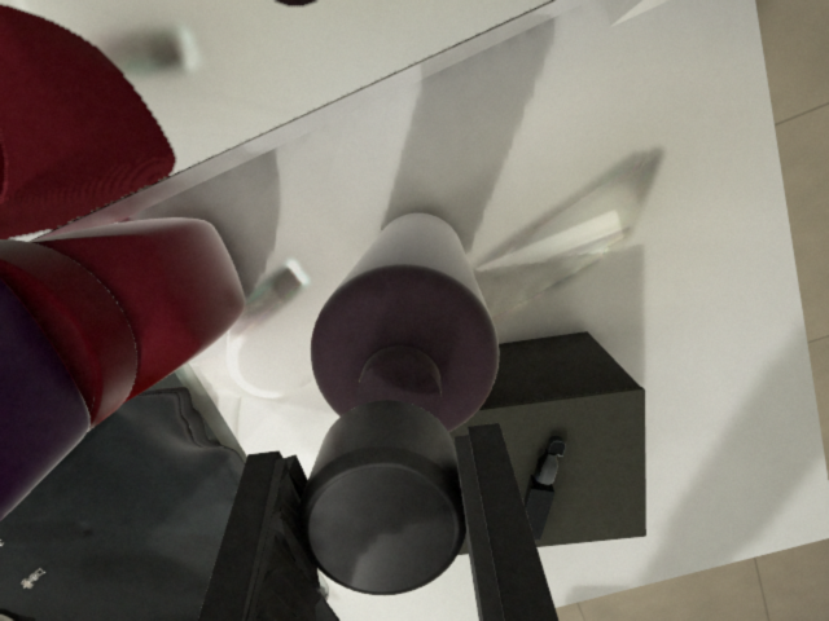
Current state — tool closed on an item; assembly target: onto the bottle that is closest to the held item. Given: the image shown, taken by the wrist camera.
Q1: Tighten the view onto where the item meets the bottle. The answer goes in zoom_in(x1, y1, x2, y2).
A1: zoom_in(230, 290, 540, 600)
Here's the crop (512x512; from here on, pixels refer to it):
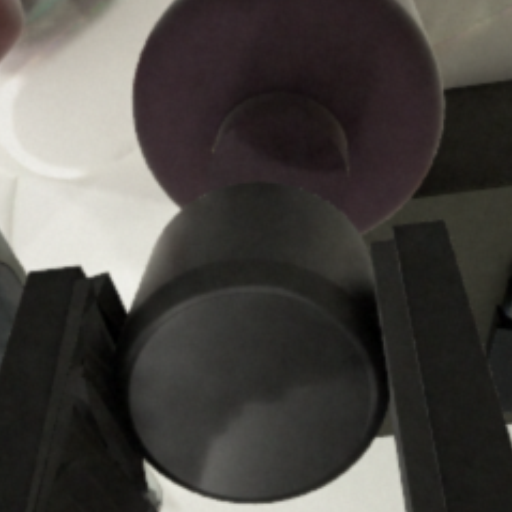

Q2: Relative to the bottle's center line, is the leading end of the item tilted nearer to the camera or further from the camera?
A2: further

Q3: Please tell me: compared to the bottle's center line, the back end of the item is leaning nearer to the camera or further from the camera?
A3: nearer

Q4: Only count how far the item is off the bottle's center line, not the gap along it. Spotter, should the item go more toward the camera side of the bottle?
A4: Yes

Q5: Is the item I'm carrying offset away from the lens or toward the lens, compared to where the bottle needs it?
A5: It's offset away from the lens.

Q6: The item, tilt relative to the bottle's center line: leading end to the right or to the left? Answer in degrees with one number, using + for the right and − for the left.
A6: -2

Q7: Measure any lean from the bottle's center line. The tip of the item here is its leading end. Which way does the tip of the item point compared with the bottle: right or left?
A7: Left
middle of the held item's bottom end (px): (260, 284)
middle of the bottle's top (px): (277, 181)
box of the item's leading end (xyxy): [147, 180, 374, 380]
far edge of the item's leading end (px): (247, 380)
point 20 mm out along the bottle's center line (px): (267, 247)
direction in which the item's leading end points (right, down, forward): [-0.01, -0.23, 0.97]
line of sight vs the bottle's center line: 30 degrees
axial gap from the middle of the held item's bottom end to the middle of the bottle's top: 25 mm
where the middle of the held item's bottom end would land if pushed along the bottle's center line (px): (273, 195)
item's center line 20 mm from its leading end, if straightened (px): (245, 389)
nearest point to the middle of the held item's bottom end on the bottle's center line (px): (264, 267)
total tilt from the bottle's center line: 5 degrees
